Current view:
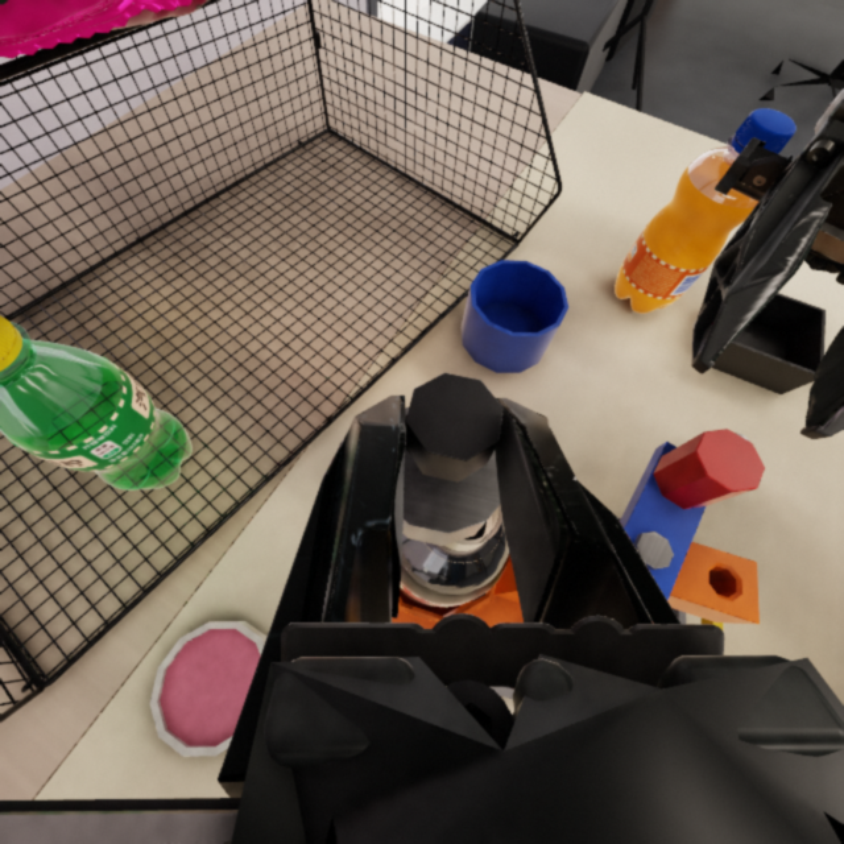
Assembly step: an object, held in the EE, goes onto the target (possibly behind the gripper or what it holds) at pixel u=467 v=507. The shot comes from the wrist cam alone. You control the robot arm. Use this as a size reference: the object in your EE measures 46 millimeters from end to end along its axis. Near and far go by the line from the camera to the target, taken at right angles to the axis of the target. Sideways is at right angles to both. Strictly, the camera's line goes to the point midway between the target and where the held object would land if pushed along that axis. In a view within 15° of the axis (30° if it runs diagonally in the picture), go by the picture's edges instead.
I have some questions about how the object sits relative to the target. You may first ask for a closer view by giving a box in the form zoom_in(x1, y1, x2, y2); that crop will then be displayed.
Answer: zoom_in(360, 360, 570, 570)
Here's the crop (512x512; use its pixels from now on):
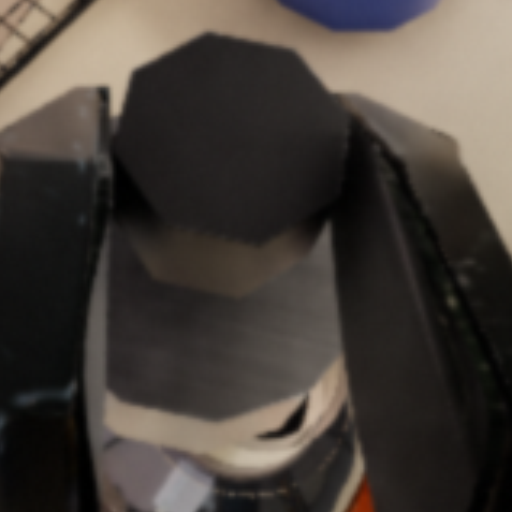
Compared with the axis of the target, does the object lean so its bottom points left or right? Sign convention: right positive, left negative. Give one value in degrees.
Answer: 1
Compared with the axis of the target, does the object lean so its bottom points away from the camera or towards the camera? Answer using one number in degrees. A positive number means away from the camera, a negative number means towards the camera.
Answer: -1
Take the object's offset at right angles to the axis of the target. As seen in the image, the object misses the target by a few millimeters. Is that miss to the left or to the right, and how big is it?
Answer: To the left, 12 mm
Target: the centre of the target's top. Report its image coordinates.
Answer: (261, 359)
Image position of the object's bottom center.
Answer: (189, 297)
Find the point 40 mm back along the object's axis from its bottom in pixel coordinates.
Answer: (224, 162)
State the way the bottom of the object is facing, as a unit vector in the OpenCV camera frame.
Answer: [-0.05, 0.44, 0.89]
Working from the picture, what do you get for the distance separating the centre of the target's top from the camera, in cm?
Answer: 14.1 cm
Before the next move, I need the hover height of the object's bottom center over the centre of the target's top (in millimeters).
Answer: 12 mm
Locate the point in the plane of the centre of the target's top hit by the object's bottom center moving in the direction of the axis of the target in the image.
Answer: (181, 321)
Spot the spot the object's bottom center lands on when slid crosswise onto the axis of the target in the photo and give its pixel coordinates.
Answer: (275, 338)
